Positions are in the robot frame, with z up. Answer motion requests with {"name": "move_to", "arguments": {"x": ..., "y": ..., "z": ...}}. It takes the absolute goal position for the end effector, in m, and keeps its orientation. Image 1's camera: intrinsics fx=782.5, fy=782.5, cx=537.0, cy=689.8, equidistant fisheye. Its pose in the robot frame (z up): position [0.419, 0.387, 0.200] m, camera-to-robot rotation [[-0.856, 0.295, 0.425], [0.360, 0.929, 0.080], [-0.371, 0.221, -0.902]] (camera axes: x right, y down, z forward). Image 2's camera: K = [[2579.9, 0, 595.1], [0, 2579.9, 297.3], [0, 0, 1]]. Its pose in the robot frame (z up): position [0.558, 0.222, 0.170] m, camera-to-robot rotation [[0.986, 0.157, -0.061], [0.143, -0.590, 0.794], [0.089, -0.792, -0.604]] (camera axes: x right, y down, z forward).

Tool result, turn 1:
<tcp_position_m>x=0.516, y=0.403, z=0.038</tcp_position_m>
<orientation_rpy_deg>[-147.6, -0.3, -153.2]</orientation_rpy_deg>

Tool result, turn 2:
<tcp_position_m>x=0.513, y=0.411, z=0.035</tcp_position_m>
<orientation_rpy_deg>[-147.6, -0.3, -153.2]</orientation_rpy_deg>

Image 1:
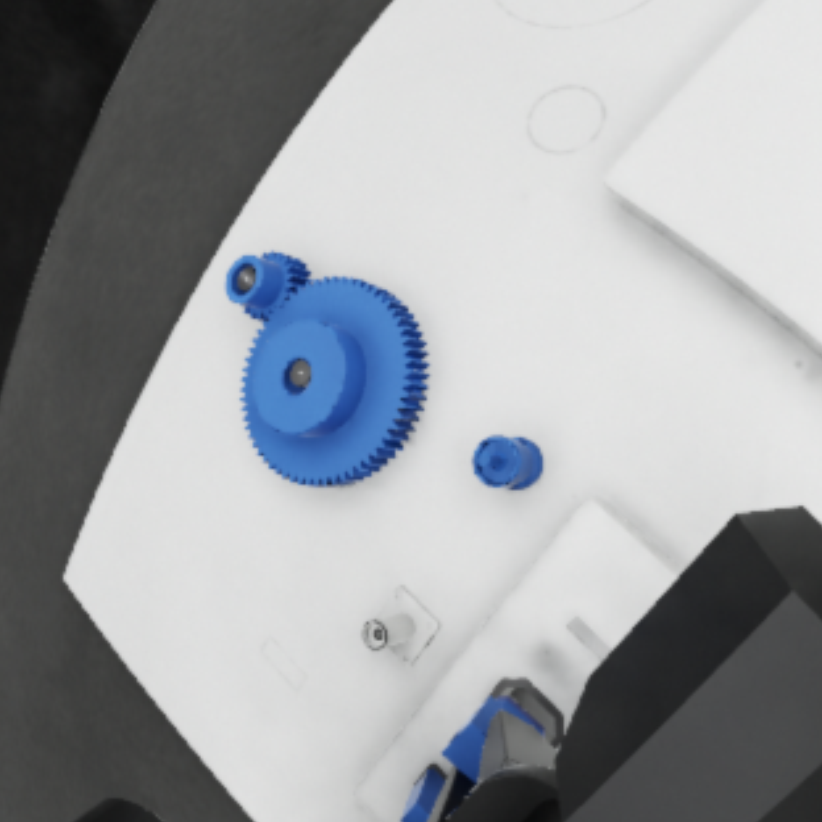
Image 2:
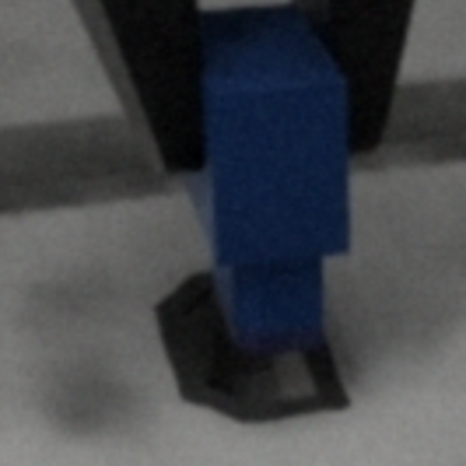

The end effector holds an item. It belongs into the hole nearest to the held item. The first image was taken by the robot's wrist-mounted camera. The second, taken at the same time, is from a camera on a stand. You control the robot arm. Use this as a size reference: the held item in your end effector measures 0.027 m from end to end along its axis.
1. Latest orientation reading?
[-147.6, -0.3, -153.2]

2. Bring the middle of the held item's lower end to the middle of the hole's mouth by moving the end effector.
{"name": "move_to", "arguments": {"x": 0.511, "y": 0.411, "z": 0.032}}

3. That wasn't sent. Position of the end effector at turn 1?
x=0.516, y=0.403, z=0.038

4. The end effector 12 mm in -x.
{"name": "move_to", "arguments": {"x": 0.501, "y": 0.411, "z": 0.035}}
